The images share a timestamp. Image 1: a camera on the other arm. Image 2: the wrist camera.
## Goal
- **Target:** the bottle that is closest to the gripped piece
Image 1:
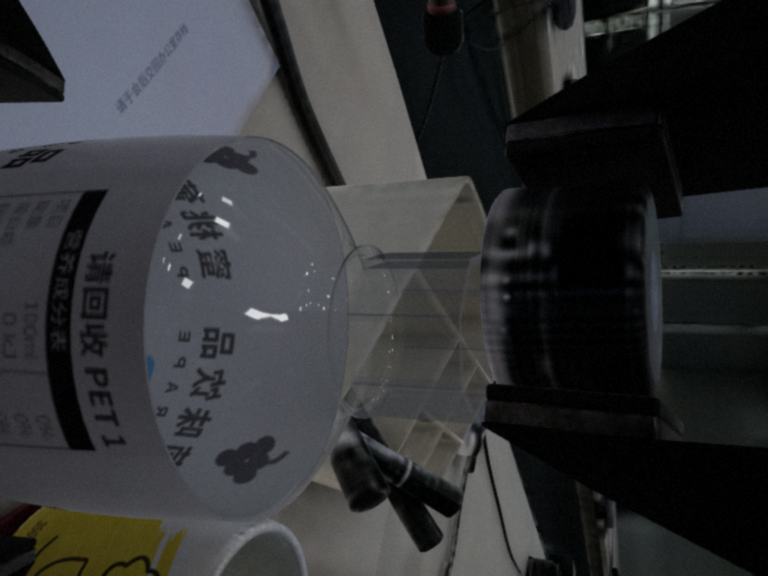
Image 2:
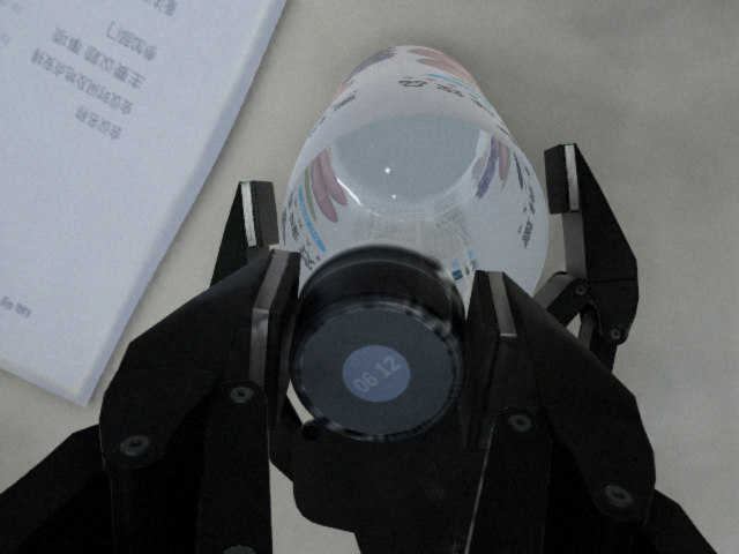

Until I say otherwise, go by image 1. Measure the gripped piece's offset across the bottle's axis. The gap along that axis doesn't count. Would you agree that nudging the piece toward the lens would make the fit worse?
No

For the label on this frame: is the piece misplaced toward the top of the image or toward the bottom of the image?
Top

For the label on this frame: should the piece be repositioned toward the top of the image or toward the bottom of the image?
Bottom

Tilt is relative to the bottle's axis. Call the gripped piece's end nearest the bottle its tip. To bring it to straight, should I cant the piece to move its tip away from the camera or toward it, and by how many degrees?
Tip toward the camera, 6°

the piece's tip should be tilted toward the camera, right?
yes

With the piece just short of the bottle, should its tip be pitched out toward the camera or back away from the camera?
Out toward the camera
